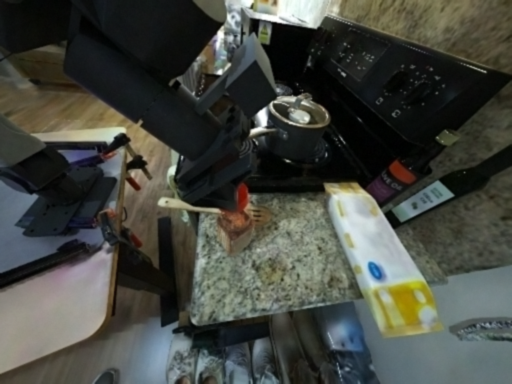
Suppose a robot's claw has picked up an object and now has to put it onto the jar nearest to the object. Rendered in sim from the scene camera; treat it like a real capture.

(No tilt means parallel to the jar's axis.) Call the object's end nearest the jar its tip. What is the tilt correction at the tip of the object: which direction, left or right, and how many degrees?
Left, 8.5°

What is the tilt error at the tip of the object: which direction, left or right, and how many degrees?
Right, 8.5°

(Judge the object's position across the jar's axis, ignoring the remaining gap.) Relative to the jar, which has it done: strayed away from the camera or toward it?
away

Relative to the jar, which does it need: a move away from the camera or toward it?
toward

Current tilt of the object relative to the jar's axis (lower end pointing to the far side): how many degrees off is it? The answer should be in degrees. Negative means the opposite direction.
0.3

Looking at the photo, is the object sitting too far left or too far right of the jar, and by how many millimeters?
Too far left, 7.5 mm

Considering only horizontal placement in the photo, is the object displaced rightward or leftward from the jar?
It's displaced leftward.

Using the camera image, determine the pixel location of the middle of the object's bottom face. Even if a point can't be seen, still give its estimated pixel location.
(232, 199)

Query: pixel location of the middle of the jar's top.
(236, 210)

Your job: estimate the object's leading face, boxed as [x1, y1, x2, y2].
[215, 186, 248, 214]

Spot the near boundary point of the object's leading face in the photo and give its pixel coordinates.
(231, 214)

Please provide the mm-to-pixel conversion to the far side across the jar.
0.5

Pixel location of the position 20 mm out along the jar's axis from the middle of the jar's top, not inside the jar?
(236, 204)

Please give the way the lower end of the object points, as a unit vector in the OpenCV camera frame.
[0.02, 0.60, 0.80]

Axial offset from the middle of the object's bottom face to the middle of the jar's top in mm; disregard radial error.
Can't tell exactly from this far: about 0 to 14 mm. A closer look would settle it.

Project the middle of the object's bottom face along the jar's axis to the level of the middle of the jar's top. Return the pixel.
(232, 201)
